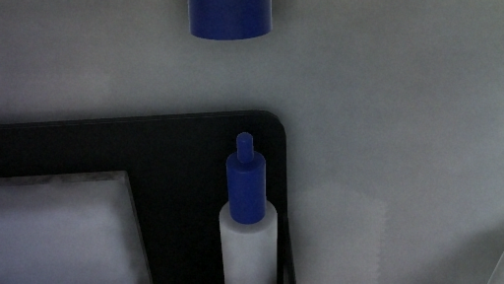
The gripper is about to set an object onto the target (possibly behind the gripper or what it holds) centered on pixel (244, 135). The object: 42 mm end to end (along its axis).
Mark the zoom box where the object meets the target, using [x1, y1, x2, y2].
[130, 0, 340, 210]
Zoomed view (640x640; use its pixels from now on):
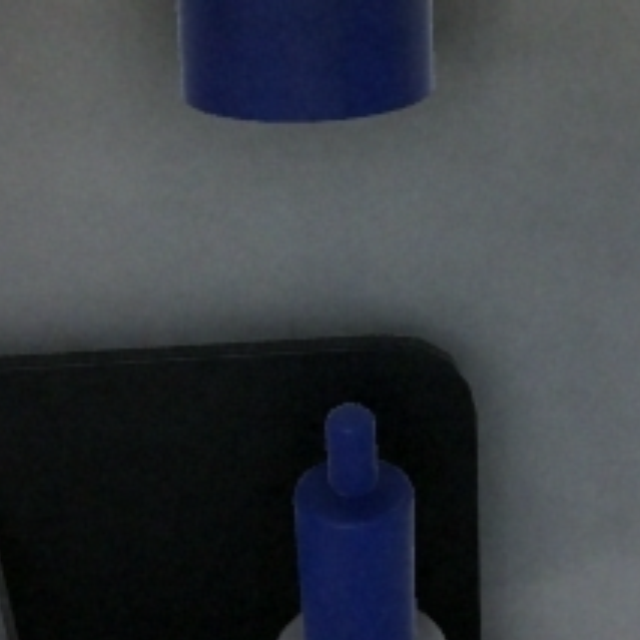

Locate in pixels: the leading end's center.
(308,88)

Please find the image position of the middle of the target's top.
(349,413)

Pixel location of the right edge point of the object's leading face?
(434,83)

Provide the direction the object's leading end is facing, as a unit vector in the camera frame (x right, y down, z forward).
[0.03, 0.89, 0.46]

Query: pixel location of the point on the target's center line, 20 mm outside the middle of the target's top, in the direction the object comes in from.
(336,204)

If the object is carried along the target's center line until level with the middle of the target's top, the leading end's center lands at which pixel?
(332,429)

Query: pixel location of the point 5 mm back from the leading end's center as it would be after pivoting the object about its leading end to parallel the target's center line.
(303,22)

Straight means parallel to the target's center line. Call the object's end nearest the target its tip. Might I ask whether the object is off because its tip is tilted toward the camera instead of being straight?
Yes

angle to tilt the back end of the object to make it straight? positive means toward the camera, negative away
+6°

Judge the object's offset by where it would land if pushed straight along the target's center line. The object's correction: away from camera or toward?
Away from the camera.

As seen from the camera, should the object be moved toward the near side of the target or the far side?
far

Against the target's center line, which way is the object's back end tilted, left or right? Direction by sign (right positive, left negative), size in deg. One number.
1

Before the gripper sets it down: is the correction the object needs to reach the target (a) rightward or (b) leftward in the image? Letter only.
a

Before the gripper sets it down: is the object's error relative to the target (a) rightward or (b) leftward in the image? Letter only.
b
